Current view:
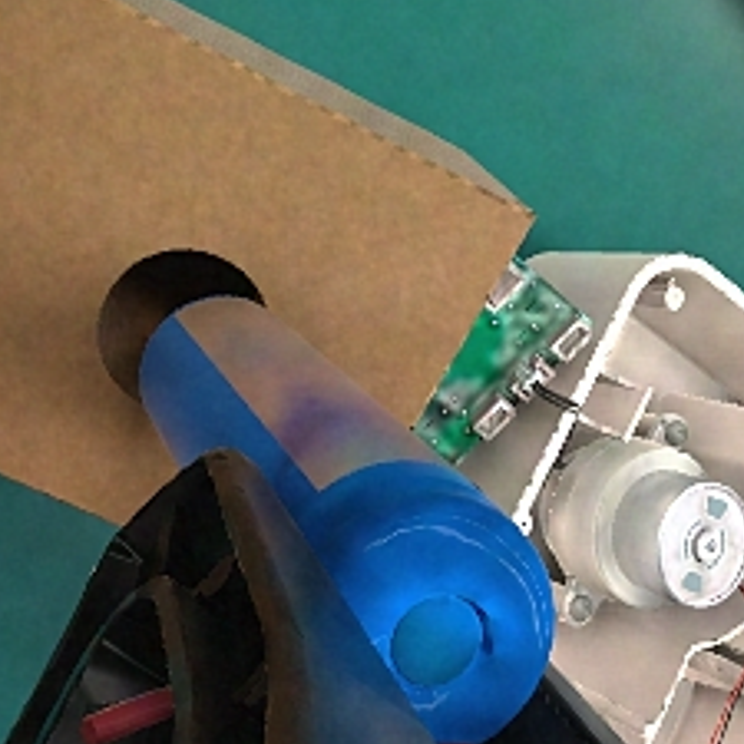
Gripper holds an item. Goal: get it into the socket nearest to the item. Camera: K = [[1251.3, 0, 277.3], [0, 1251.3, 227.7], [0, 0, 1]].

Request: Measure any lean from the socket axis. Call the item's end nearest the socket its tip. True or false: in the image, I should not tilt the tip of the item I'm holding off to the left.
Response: True
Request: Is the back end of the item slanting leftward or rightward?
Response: It slants rightward.
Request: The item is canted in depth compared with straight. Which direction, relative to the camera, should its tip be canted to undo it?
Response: Toward the camera
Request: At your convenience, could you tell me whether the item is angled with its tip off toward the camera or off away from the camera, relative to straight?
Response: Away
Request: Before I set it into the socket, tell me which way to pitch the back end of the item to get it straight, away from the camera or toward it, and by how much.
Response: Away from the camera by 5°
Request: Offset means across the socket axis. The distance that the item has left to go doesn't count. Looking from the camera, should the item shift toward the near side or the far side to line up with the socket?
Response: Near side
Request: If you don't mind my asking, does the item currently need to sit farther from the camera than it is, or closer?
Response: closer
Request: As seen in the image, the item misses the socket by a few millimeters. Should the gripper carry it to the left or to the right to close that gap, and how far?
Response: To the left, 3.7 mm
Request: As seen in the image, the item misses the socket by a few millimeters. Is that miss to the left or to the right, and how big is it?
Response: To the right, 3.7 mm
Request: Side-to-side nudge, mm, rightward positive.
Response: -3.7 mm
